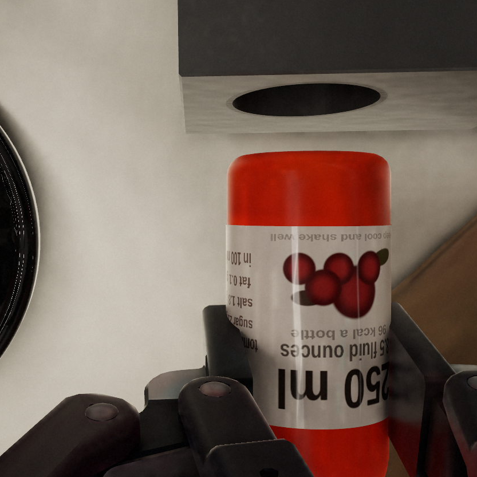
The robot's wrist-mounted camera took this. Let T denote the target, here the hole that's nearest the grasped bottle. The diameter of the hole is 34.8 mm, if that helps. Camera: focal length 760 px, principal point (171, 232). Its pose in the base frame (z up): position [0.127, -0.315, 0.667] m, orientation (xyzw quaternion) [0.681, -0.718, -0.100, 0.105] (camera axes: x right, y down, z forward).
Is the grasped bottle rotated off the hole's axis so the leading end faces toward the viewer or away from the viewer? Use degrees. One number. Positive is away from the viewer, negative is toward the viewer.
-5
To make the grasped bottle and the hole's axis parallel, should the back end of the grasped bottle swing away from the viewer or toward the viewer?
toward
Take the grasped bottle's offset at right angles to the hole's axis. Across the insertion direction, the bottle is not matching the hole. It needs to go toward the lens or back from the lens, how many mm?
Back from the lens, 22.3 mm.
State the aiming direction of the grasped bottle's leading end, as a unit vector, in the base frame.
[0.96, -0.05, -0.26]
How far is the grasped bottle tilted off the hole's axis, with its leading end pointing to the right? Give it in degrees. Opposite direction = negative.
2
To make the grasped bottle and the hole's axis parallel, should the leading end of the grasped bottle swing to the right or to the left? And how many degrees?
2° left
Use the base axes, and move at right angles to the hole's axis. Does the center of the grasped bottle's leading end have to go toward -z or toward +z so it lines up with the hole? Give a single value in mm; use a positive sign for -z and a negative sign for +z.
20.6
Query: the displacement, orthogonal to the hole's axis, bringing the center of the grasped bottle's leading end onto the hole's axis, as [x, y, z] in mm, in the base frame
[-7.5, -3.7, -20.6]
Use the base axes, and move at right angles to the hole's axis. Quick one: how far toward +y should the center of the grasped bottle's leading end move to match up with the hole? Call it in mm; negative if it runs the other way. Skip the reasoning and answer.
-3.7
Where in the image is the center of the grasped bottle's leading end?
(307, 155)
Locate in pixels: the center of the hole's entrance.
(305, 101)
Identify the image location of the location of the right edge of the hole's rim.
(380, 97)
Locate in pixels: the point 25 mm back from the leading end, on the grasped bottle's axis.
(307, 274)
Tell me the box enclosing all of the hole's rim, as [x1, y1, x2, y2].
[232, 83, 380, 116]
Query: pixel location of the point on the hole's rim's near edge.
(304, 83)
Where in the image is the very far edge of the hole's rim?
(305, 116)
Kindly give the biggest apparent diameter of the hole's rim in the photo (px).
148
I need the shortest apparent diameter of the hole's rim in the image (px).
32
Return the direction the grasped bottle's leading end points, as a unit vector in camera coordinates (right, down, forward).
[0.00, -1.00, -0.03]
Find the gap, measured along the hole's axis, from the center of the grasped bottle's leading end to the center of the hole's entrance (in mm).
16.3
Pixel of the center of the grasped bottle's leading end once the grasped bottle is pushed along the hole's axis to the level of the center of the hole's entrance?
(305, 78)
